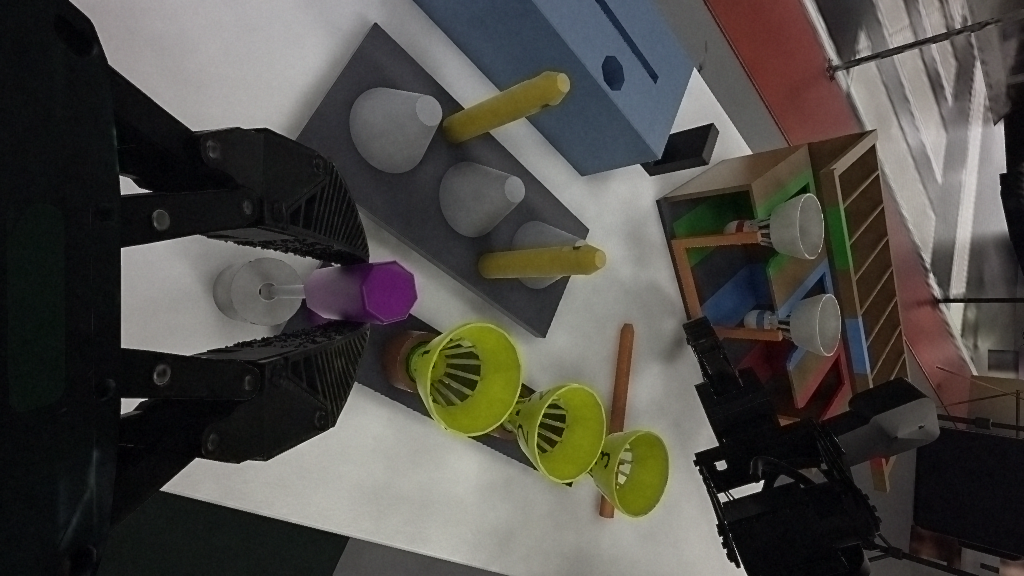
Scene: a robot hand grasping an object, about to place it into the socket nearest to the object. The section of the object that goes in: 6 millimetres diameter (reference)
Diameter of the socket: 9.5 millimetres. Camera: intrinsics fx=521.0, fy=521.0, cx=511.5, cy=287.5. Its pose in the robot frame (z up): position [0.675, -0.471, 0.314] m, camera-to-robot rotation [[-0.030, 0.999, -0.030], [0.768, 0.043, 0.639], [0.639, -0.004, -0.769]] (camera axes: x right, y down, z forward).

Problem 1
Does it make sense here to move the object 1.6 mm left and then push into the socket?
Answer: Yes. It's already straight, so go ahead.
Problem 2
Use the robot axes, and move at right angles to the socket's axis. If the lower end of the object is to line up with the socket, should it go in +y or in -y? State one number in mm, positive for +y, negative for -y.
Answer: -1.6
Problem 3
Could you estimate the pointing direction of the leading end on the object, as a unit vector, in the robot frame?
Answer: [0.00, 0.01, -1.00]
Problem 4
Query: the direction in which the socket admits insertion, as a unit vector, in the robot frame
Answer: [0.00, 0.00, -1.00]
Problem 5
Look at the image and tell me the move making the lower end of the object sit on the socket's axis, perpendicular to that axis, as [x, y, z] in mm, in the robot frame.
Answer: [0.1, -1.6, 0.0]
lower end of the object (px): (273, 291)
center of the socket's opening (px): (268, 291)
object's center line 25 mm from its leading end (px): (287, 291)
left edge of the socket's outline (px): (258, 291)
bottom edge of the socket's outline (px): (268, 300)
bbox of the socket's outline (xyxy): [258, 282, 277, 300]
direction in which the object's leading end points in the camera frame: [-0.63, 0.00, 0.78]
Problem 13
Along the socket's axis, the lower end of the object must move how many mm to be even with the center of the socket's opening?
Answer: Unclear from nearly end-on: probably 0 to 27 mm. A side view would help.
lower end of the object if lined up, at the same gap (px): (270, 291)
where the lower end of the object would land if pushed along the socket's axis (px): (271, 291)
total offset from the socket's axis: 1.6 mm
